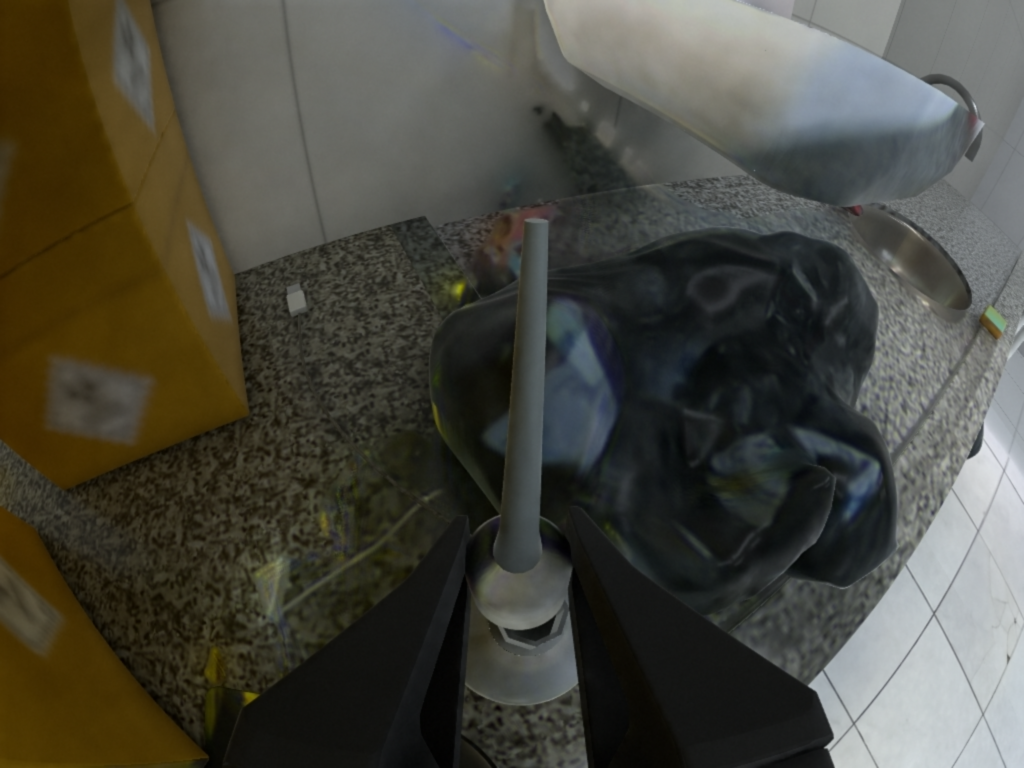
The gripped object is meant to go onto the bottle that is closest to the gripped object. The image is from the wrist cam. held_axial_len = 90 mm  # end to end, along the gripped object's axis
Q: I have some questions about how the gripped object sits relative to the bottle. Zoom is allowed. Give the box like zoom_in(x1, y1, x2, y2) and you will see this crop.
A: zoom_in(380, 410, 670, 700)
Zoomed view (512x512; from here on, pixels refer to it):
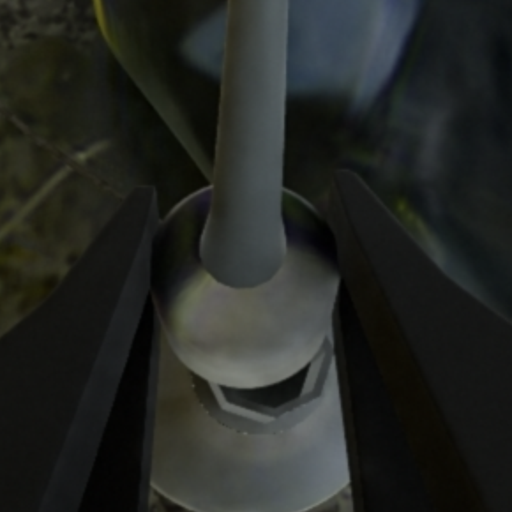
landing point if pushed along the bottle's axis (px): (242, 316)
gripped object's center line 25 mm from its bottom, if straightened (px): (262, 266)
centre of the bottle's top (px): (270, 355)

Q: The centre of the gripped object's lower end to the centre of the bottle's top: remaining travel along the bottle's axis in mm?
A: Unclear when looking along the axis: roughly 0 to 11 mm. A side view would help.

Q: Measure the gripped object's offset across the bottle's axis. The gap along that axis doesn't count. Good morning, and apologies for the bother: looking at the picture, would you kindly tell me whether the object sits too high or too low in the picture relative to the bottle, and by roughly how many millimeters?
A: Too high, by 6 mm

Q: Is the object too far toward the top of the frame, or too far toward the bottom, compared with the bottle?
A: Too far toward the top
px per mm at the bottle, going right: 6.5
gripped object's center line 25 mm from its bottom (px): (243, 243)

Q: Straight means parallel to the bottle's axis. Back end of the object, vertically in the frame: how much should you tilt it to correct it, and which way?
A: 7°, down
